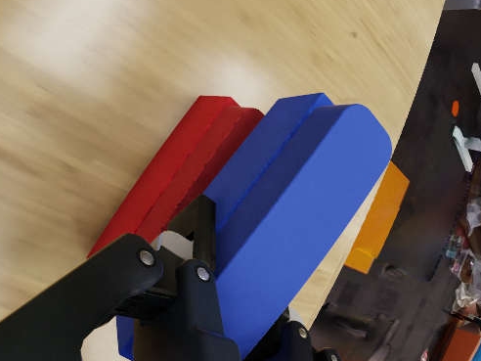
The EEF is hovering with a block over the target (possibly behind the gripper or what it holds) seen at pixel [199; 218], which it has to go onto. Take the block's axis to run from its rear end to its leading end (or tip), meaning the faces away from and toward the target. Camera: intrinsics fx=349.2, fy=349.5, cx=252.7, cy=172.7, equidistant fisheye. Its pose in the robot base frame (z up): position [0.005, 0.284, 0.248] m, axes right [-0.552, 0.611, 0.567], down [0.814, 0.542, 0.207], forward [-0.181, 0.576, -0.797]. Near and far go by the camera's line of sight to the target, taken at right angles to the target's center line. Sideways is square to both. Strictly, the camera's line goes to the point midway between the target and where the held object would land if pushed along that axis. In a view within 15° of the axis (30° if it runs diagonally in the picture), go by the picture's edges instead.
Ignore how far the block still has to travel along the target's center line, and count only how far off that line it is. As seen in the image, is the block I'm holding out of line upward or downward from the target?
upward

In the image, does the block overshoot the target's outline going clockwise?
Yes.

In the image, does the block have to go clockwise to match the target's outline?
No.

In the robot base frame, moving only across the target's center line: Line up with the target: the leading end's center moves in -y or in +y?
-y

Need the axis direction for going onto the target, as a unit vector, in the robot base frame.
[0.00, 0.00, -1.00]

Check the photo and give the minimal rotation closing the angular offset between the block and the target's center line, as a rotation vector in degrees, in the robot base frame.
[-13, -3, 0]

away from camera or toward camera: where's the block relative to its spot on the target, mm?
away from camera, 2.7 mm

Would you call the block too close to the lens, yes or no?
No

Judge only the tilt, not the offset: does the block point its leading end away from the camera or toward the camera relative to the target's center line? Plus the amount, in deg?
13° away

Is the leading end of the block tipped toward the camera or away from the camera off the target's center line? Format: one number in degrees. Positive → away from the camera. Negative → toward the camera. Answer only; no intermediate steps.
13

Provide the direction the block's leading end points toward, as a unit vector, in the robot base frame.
[-0.06, 0.23, -0.97]
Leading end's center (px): [220, 222]
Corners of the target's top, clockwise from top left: [251, 100], [284, 135], [154, 326], [108, 307]
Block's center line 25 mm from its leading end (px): [238, 238]
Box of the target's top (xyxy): [108, 100, 284, 326]
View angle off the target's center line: 33°
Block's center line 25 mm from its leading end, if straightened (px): [250, 241]
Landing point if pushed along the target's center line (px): [207, 214]
